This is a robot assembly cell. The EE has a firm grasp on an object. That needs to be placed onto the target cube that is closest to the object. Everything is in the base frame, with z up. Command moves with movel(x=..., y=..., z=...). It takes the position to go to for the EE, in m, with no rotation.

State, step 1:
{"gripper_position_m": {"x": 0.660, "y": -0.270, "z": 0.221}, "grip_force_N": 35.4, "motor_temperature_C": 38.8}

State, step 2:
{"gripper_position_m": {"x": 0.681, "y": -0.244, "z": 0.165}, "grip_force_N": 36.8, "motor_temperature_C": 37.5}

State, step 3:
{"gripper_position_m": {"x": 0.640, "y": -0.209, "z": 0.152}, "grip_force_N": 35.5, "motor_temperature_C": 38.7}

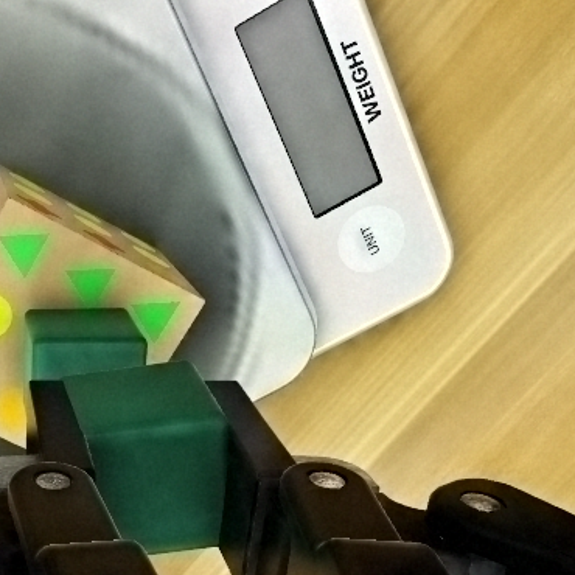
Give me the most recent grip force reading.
35.5 N

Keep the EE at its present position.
movel(x=0.640, y=-0.209, z=0.152)

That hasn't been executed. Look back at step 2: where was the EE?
{"x": 0.681, "y": -0.244, "z": 0.165}
